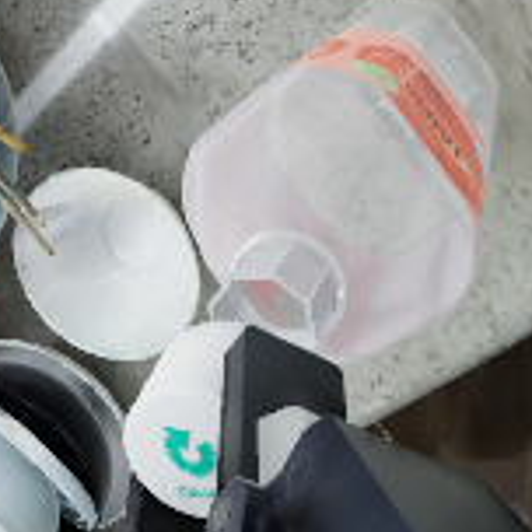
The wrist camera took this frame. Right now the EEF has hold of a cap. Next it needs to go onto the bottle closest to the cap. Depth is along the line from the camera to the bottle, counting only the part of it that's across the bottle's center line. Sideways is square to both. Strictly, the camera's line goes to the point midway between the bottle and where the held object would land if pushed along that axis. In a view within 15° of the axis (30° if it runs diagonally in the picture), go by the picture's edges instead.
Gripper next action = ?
Shift the cap 3.5 mm left and 3.6 mm to the far side. Then slide it straight on.

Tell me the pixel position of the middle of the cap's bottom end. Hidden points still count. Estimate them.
(236, 391)

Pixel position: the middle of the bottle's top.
(261, 324)

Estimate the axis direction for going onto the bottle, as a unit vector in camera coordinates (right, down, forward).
[0.39, -0.38, 0.84]

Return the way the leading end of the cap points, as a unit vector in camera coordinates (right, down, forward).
[0.36, -0.39, 0.85]

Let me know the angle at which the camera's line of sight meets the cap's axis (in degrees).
37

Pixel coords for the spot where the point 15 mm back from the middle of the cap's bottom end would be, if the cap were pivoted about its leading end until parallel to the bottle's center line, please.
(210, 432)

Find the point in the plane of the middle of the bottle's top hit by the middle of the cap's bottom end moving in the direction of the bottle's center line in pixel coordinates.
(280, 321)

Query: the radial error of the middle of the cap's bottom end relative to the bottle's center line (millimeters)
5.1
